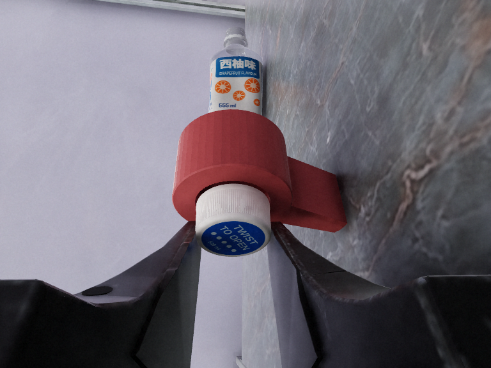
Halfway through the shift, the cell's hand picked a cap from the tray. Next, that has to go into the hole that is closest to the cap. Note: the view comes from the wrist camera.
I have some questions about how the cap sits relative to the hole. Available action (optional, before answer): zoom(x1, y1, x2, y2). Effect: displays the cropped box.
zoom(150, 140, 310, 300)
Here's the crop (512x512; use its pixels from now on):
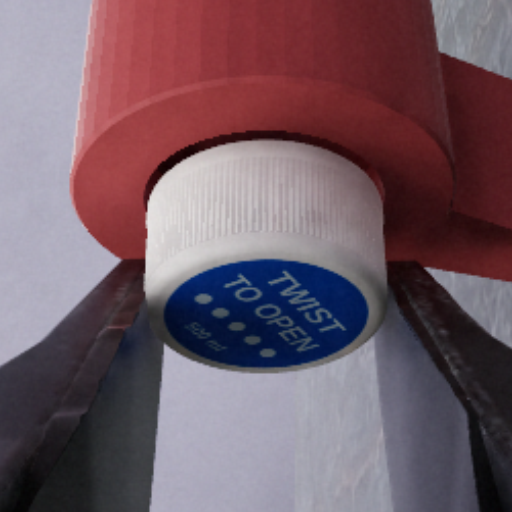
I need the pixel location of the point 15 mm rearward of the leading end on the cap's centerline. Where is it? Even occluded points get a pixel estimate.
(266, 313)
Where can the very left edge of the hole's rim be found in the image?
(144, 204)
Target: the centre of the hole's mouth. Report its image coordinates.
(264, 202)
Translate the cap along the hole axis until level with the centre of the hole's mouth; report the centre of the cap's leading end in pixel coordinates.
(265, 202)
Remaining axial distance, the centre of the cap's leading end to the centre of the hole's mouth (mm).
2 mm
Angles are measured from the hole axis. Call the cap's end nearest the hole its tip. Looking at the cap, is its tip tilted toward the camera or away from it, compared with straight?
away
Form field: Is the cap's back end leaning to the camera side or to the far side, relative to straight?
The back end leans 4.2° to the camera side.
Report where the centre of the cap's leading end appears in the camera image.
(265, 215)
